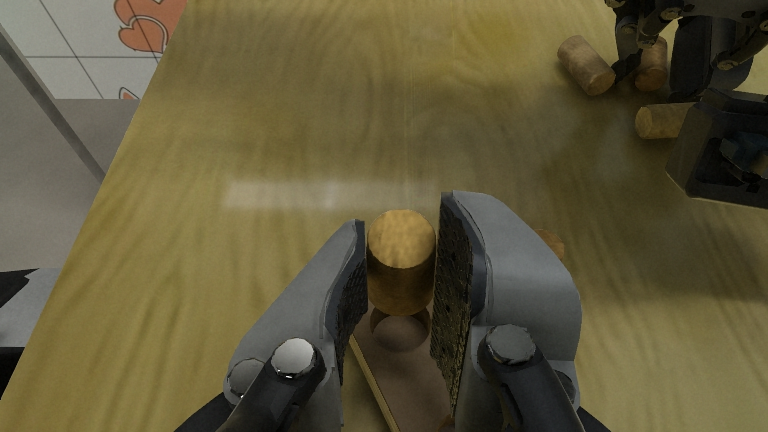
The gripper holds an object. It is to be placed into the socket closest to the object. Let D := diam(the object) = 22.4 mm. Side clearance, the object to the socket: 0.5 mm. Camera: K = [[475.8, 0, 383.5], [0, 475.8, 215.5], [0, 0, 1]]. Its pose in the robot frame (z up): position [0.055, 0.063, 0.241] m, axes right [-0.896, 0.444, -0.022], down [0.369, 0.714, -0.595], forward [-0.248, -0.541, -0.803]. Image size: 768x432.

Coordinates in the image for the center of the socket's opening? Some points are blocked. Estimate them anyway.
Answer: (400,322)
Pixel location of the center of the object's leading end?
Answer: (400,282)
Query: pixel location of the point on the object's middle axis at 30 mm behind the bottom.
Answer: (401,237)
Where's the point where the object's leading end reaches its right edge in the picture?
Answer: (436,283)
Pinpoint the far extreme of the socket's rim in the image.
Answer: (400,294)
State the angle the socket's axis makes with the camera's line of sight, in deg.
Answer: 23.9°
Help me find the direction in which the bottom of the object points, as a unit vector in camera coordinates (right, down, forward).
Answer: [0.02, 0.50, 0.86]
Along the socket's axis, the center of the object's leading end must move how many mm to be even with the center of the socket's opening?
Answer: 38.2 mm
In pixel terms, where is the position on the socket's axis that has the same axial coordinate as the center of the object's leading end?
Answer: (400,272)
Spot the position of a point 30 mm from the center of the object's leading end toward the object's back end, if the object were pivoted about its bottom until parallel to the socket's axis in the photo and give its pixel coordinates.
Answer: (400,227)
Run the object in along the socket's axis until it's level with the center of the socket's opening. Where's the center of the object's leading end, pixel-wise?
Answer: (399,331)
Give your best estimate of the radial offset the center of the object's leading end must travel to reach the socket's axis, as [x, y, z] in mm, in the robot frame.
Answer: [-1.9, -3.2, 0.0]
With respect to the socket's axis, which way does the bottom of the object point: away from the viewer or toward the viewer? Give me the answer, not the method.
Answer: Away
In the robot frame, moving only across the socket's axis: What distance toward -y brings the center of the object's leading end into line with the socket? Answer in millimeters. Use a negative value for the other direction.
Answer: 3.2
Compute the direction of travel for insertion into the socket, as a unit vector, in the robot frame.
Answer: [0.00, 0.00, -1.00]
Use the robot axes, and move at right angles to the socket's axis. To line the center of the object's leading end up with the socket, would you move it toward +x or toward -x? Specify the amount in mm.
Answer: -x, 1.9 mm
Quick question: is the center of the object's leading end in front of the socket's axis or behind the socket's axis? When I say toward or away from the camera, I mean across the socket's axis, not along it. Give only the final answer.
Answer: In front
